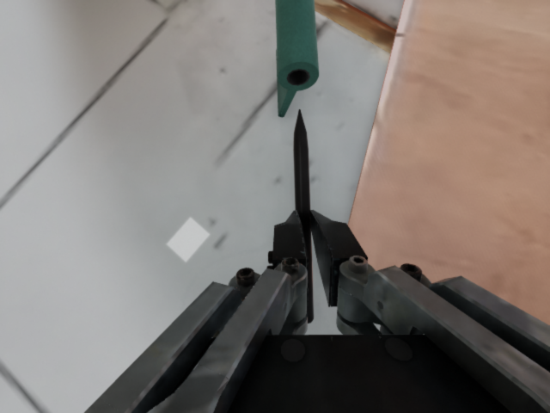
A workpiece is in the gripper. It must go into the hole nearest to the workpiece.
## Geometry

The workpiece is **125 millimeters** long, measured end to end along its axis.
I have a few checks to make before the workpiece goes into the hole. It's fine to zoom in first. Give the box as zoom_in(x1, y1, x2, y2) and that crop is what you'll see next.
zoom_in(210, 50, 350, 190)
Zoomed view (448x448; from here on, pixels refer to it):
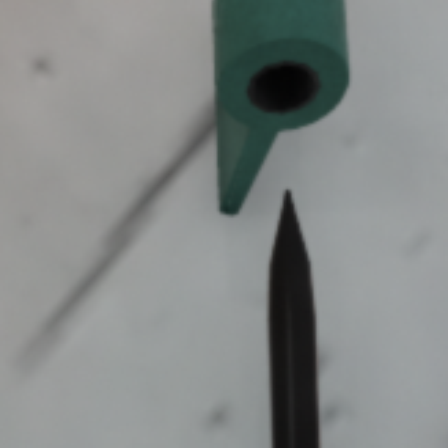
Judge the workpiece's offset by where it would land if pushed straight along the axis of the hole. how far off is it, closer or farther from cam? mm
closer, 1.7 mm
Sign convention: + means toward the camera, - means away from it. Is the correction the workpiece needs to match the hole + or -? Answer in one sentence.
The correction is -.
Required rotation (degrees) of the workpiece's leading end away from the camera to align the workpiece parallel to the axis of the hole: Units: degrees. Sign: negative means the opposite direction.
9
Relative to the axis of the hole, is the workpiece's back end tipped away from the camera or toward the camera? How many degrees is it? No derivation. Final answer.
Away, 9°
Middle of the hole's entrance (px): (283, 88)
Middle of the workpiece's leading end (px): (287, 190)
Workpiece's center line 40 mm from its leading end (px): (294, 404)
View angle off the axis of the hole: 52°
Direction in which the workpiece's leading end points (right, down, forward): [-0.03, -1.00, 0.01]
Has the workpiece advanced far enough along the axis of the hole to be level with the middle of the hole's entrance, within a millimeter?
No
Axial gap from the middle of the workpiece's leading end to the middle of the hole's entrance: 22.6 mm
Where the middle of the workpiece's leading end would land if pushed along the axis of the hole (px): (282, 82)
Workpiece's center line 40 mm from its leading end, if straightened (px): (297, 397)
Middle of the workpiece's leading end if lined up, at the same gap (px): (288, 195)
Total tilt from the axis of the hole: 9°
